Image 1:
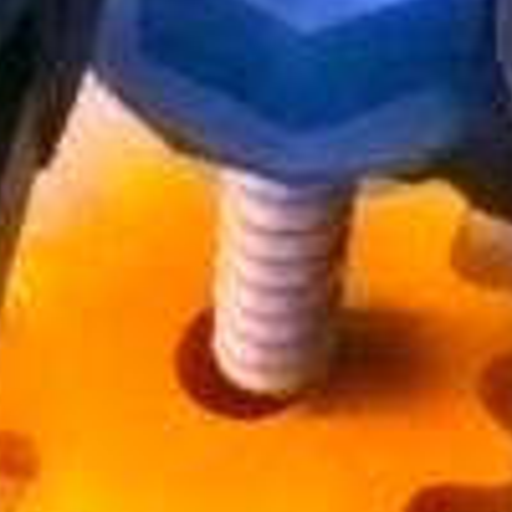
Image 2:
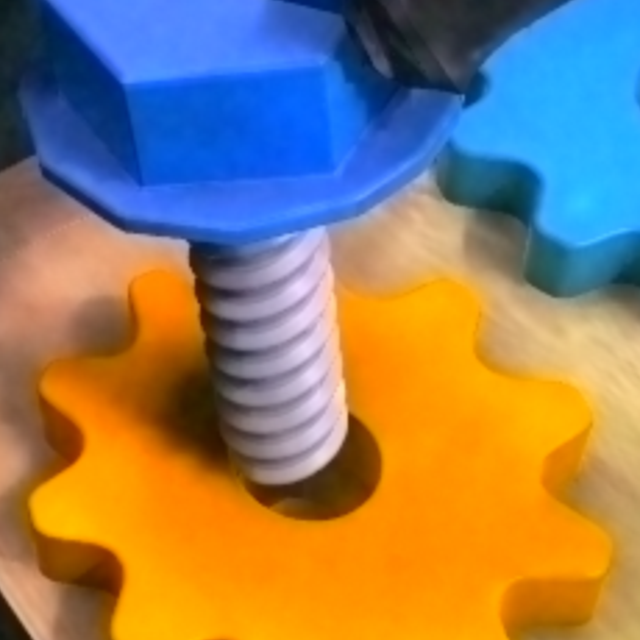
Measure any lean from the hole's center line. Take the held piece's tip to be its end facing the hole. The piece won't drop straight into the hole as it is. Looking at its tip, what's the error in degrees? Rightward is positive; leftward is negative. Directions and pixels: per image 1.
-6.9°
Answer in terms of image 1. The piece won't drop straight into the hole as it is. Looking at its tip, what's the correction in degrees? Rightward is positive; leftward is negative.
+6.9°
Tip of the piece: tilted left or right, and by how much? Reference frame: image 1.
Left by 6.9°
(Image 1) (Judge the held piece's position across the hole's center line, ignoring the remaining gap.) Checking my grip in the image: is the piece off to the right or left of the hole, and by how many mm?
Right, 2.4 mm
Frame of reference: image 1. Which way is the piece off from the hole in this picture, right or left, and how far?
Right, 2.4 mm
